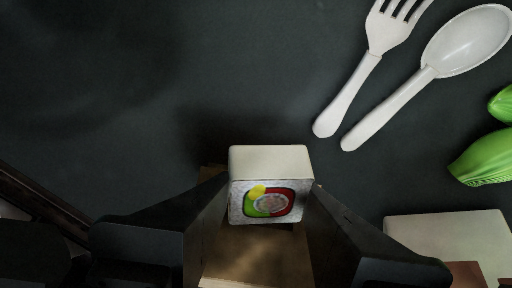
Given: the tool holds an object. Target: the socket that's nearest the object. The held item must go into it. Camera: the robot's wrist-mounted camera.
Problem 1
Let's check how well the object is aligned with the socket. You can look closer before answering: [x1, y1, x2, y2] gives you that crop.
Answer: [180, 118, 350, 288]
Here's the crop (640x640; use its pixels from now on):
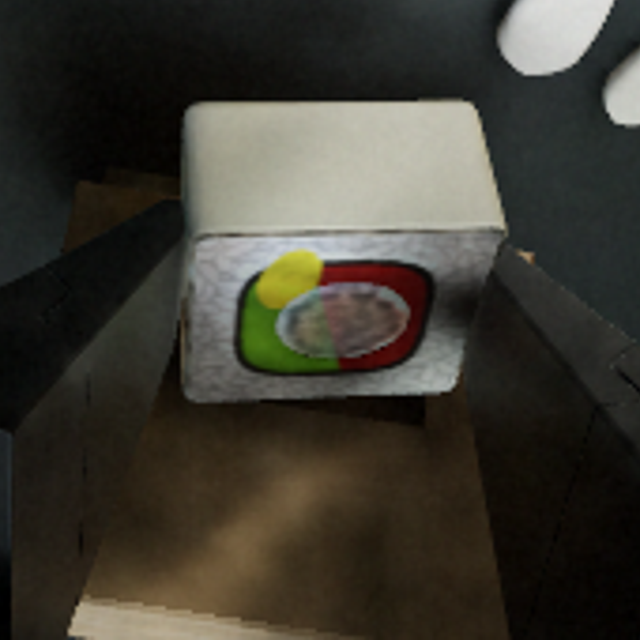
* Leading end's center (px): [311, 332]
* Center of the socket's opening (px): [324, 332]
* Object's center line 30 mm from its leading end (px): [333, 196]
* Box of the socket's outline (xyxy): [178, 238, 460, 432]
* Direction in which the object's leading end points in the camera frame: [-0.07, 0.69, 0.72]
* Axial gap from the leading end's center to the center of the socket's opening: 4.9 mm
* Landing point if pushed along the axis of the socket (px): [307, 344]

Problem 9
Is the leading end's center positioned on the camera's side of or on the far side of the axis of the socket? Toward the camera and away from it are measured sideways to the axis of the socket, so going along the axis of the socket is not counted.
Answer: Camera's side

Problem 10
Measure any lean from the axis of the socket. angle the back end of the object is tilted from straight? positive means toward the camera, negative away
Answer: -12.0°

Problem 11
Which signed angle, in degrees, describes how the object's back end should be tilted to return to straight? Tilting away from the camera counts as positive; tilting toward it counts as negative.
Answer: -12.0°

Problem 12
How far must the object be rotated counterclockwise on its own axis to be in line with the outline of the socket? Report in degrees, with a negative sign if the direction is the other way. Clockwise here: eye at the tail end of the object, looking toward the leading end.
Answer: -10.7

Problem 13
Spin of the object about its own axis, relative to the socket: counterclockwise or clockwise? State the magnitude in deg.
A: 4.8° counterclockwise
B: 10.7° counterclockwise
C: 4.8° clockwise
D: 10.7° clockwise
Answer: B

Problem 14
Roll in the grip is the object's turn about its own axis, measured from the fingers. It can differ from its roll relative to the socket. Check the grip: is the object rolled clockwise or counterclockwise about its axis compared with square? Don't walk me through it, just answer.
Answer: Counterclockwise

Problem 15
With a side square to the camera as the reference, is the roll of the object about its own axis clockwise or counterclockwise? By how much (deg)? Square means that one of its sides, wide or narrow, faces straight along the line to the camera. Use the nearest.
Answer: Counterclockwise, 13.0°
